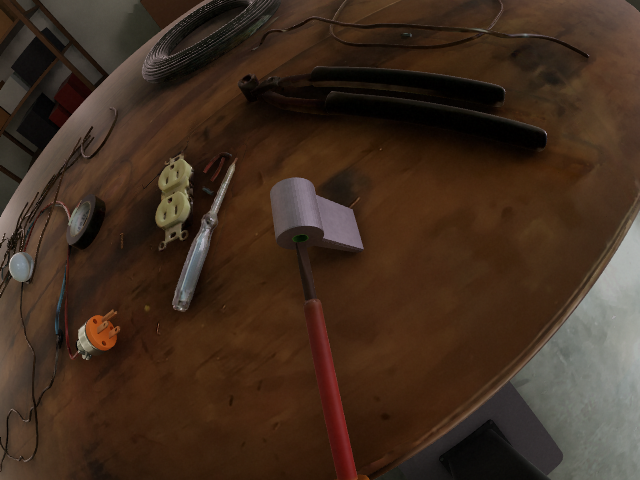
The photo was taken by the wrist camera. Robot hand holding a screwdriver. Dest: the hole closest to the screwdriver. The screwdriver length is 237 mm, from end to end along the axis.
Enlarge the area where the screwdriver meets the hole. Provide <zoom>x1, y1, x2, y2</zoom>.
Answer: <zoom>260, 220, 360, 320</zoom>
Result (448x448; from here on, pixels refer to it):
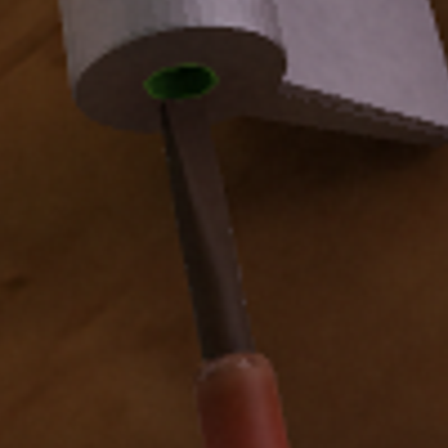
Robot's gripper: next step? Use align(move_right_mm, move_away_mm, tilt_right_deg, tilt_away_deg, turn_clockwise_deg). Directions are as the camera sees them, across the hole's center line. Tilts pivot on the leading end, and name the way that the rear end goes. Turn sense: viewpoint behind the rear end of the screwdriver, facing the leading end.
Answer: align(0.4, -2.9, 0, 0, 0)
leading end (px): [181, 104]
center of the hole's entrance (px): [181, 82]
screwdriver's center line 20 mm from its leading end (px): [211, 267]
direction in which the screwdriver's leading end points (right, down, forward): [-0.19, -0.87, 0.45]
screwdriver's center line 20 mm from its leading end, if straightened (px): [211, 267]
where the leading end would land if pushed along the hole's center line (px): [180, 95]
